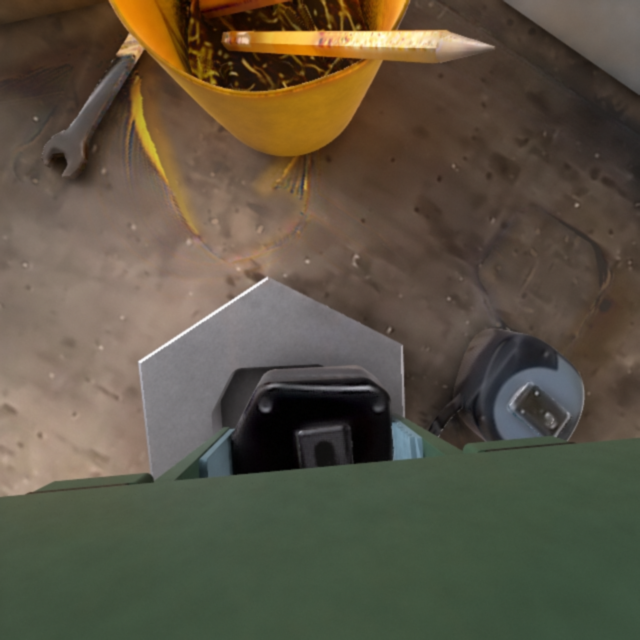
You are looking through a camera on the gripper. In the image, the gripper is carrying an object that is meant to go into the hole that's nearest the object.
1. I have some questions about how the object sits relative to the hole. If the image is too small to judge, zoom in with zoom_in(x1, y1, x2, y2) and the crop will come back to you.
zoom_in(150, 260, 480, 590)
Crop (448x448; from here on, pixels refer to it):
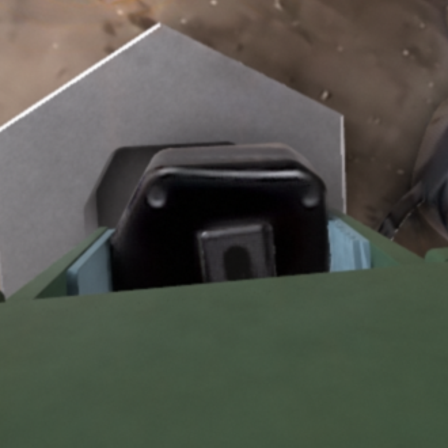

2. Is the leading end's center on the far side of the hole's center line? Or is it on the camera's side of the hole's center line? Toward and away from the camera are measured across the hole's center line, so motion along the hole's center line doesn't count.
camera's side

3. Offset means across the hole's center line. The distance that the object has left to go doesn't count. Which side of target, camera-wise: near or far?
Near.

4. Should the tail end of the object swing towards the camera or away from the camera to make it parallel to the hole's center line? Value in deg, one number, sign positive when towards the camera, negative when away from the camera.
-0.4

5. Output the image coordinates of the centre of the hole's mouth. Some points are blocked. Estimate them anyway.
(173, 226)

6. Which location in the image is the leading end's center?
(220, 232)

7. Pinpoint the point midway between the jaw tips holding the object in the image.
(220, 251)

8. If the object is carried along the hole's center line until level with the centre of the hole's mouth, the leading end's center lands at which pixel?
(219, 216)
